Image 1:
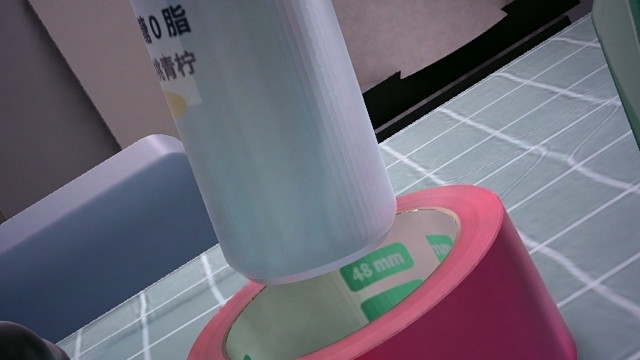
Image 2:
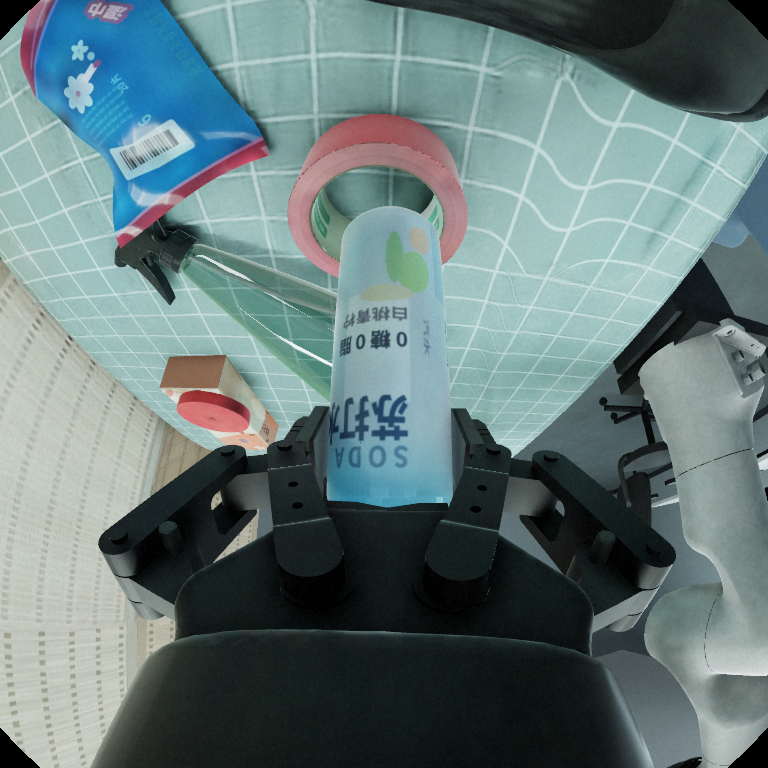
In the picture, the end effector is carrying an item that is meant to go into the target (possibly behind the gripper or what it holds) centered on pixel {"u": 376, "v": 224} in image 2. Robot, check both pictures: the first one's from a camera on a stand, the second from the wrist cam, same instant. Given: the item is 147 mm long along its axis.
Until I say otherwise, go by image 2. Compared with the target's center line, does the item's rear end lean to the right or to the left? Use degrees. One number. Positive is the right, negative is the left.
+1
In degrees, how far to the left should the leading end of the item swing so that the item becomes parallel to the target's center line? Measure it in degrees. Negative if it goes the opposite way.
-1
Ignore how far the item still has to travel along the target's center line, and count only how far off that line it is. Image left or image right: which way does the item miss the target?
Image right
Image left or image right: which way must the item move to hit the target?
Image left
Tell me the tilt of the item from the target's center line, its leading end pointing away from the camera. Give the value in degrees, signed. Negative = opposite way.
-11
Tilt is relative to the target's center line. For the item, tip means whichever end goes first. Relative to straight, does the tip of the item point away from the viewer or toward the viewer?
toward
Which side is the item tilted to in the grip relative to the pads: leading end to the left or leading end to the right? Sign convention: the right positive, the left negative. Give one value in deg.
-1
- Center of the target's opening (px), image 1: (338, 282)
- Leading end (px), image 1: (319, 253)
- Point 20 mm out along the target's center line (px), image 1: (303, 223)
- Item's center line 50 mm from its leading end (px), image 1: (262, 88)
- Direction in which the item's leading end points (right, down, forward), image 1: [0.32, 0.93, 0.21]
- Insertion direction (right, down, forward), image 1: [0.49, 0.84, 0.25]
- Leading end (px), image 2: (390, 232)
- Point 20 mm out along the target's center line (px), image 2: (375, 246)
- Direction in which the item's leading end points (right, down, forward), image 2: [0.01, -0.96, 0.29]
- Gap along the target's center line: 7.7 mm
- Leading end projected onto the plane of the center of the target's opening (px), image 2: (390, 224)
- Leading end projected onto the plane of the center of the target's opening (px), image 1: (332, 275)
